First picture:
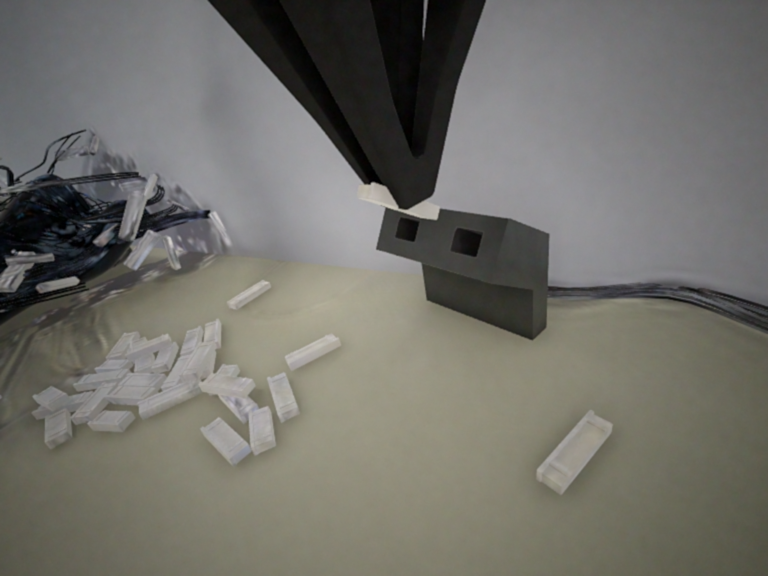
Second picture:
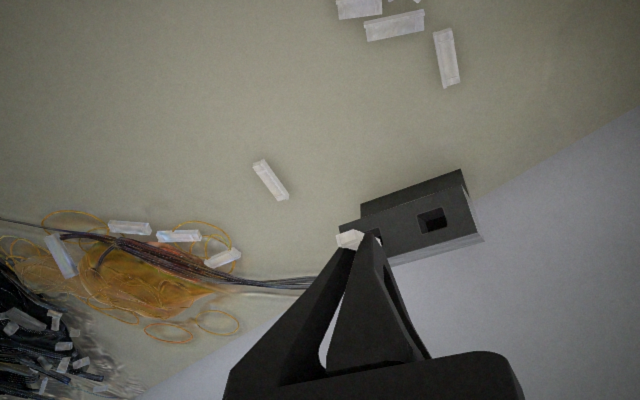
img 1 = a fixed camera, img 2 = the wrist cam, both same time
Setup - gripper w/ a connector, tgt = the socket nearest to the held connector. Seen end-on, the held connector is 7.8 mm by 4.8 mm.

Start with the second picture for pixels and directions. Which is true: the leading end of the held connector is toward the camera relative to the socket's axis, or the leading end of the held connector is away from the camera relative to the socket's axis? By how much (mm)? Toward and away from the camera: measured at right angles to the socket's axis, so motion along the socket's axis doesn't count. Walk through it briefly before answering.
The second picture: leading end at (373, 246), socket at (369, 240)
The first picture: leading end at (430, 212), socket at (466, 242)
Let g be the gap along the axis, d the offset away from the second picture's camera, and s the offset downward in the second picture
s ≈ 2.2 mm
In the second picture it looks -2.6 mm out along the axis: 0.37 g + 0.93 d - 0.01 s = -2.6
In the first picture it looks 14.9 mm out along the axis: 0.58 g - 0.68 d - 0.44 s = 14.9
Solving: g = 16.4 mm, d = -9.3 mm
Answer: 9.3 mm toward

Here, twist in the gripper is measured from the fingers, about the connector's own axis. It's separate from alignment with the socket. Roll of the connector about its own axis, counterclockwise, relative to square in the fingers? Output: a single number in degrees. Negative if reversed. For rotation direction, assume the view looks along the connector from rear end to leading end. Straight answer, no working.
1

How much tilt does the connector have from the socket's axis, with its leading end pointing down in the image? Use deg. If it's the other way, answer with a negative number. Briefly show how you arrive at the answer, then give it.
Leading end at (373, 246)
30 mm back along its center line: (346, 238)
If it were straight, that would be at (346, 237)
The difference has a component of 0.6 px down in the image
At about 2.62 px/mm, that's 0.6 / 2.62 = 0.2 mm
Its rear end leans asin(0.2 / 30) = 0° that way
Answer: 0

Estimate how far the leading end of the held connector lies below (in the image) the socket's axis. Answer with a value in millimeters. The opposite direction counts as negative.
2.2
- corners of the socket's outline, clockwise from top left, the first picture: (456, 227), (483, 232), (476, 257), (449, 251)
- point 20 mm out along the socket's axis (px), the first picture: (432, 233)
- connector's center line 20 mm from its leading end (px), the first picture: (390, 199)
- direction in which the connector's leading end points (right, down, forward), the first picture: [0.72, 0.08, 0.69]
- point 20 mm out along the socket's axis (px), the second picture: (354, 234)
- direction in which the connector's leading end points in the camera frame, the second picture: [0.46, 0.21, 0.87]
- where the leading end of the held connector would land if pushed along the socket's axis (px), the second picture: (385, 250)
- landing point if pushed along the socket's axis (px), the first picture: (457, 221)

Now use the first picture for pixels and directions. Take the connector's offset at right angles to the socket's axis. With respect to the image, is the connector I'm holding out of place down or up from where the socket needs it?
up

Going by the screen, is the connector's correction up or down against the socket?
The correction is down on the screen.
